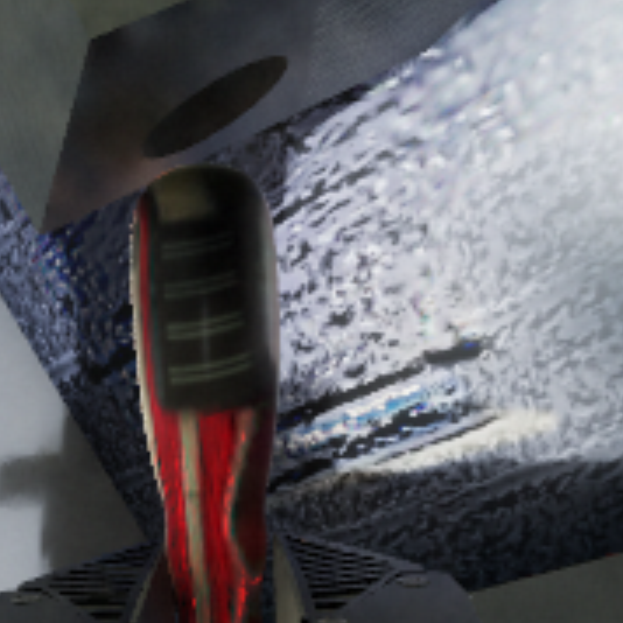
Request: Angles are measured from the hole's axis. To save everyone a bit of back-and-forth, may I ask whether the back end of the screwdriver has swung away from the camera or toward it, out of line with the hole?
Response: Toward
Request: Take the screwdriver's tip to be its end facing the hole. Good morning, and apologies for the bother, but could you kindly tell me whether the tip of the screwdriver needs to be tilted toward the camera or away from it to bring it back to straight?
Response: Toward
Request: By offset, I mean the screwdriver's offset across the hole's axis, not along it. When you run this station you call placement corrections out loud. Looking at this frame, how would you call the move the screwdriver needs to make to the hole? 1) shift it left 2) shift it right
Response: 2
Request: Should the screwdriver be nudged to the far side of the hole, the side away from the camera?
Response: No
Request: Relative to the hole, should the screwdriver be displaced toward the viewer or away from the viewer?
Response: Toward the viewer
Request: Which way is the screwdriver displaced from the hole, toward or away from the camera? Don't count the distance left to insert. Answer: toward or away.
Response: away
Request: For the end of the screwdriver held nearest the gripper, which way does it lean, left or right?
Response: left
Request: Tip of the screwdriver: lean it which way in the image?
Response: Left
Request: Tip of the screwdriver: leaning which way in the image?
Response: Right
